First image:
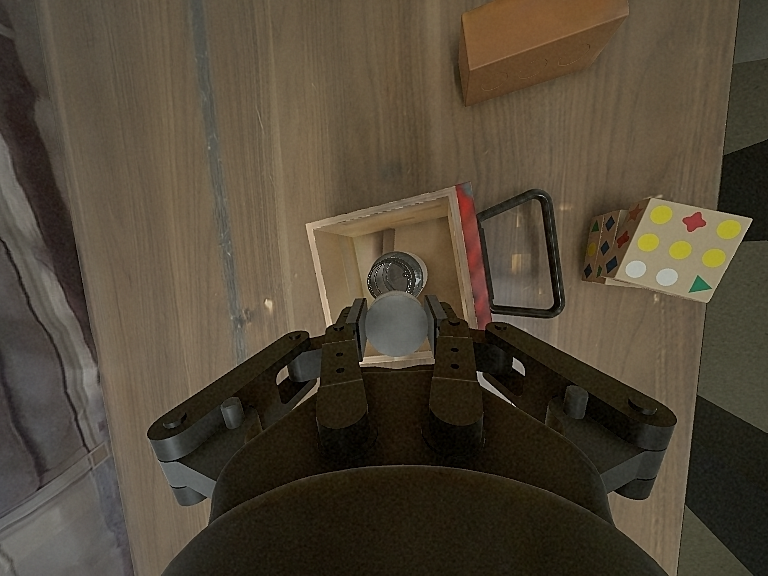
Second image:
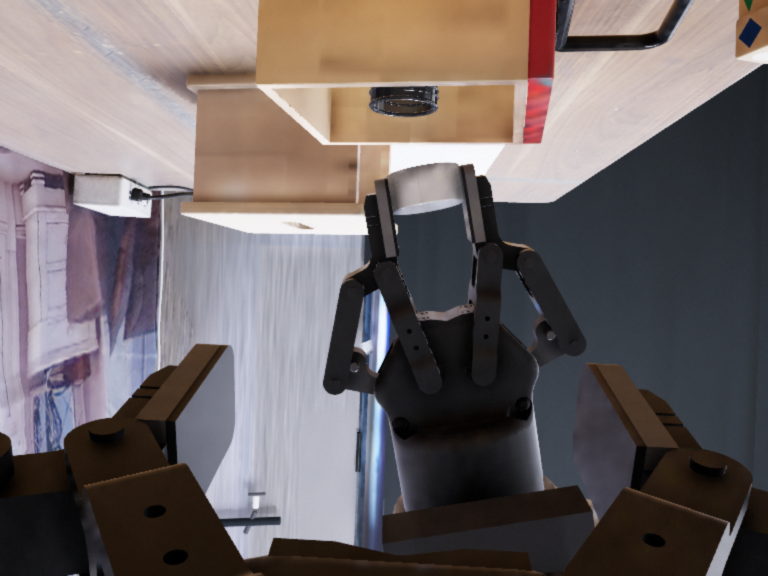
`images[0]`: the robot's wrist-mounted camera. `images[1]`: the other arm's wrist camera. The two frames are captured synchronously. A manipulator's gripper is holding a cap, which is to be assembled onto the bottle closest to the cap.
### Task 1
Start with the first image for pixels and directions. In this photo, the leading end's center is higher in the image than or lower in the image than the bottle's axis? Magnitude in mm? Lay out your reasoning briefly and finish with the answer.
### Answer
Leading end at (396, 318), bottle at (387, 282)
Gap along the axis ≈ 25.5 mm
Pushed straight on, it lands at (402, 310)
Its miss has a component of 27.4 px down in the image
Scale that way ≈ 1.35 px/mm
Offset = 27.4 / 1.35 = 20.3 mm
Answer: lower, 20.3 mm
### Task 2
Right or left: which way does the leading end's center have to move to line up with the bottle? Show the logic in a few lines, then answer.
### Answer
Leading end at (396, 318), bottle at (387, 282)
Gap along the axis ≈ 25.5 mm
Pushed straight on, it lands at (402, 310)
Its miss has a component of 15.0 px right
Scale that way ≈ 1.34 px/mm
Offset = 15.0 / 1.34 = 11.2 mm
Answer: left
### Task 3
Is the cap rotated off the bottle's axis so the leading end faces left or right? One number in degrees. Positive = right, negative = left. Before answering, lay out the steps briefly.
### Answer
Leading end at (396, 318)
10 mm back along its center line: (396, 322)
If it were straight, that would be at (392, 322)
The difference has a component of 3.3 px right
At about 1.64 px/mm, that's 3.3 / 1.64 = 2.0 mm
Its back end leans asin(2.0 / 10) = 12° that way, so its leading end points left
Answer: -12
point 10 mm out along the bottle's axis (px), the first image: (384, 284)
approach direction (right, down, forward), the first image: [0.24, -0.12, 0.96]
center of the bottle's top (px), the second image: (403, 108)
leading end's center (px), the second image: (421, 171)
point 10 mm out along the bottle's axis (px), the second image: (402, 129)
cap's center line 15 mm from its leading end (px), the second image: (426, 200)
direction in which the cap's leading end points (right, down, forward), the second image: [-0.16, -0.99, 0.02]
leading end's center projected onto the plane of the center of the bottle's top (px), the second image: (423, 120)
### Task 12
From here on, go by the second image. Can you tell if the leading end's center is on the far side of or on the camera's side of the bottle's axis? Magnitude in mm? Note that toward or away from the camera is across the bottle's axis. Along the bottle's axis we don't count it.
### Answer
far side, 20.9 mm
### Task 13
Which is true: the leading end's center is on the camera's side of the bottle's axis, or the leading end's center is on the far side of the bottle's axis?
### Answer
far side
